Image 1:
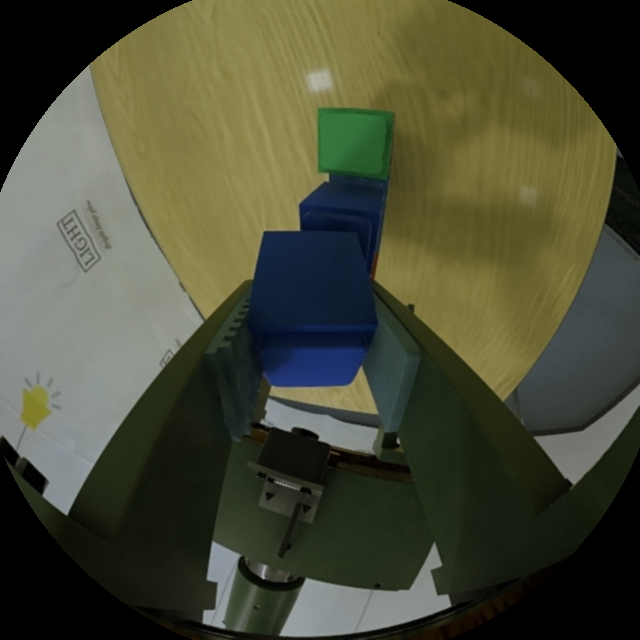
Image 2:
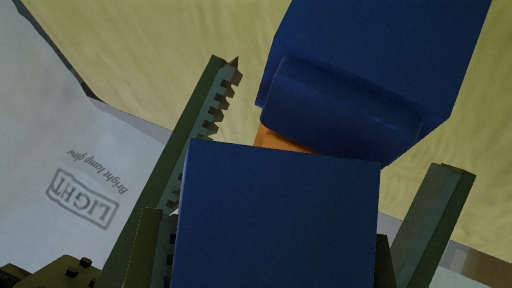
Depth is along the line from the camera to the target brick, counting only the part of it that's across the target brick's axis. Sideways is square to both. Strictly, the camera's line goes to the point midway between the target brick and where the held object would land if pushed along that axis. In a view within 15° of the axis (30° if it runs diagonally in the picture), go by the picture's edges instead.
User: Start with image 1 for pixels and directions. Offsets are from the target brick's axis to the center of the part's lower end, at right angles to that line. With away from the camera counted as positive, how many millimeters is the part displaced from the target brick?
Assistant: 5.9 mm
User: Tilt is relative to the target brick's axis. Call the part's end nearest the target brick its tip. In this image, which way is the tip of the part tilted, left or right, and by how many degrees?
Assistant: Left, 20.1 degrees
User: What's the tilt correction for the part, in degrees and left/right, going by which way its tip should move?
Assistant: 20.1° right
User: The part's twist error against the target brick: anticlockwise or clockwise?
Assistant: The twist error is clockwise.
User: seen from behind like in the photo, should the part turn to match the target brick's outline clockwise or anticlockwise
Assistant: anticlockwise
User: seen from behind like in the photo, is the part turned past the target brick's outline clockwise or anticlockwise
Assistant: clockwise
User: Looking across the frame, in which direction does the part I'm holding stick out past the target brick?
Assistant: To the left.
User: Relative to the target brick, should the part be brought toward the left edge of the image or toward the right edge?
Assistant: It should be brought toward the right edge.
